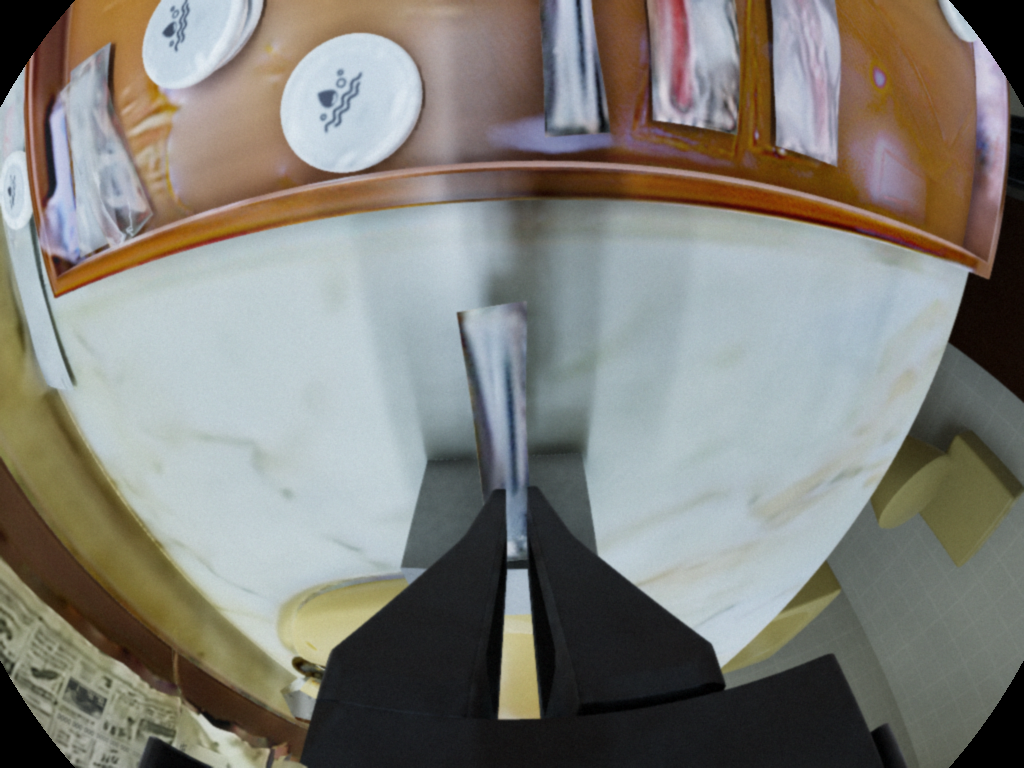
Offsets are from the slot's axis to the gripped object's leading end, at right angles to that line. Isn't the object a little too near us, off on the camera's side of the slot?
Yes
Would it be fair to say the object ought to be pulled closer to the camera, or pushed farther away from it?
pushed
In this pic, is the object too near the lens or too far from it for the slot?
Too near
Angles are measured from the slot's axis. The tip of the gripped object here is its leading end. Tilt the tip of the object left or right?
Right
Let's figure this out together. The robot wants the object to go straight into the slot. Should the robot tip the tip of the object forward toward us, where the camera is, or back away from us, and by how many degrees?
Back away from us, 12 degrees.
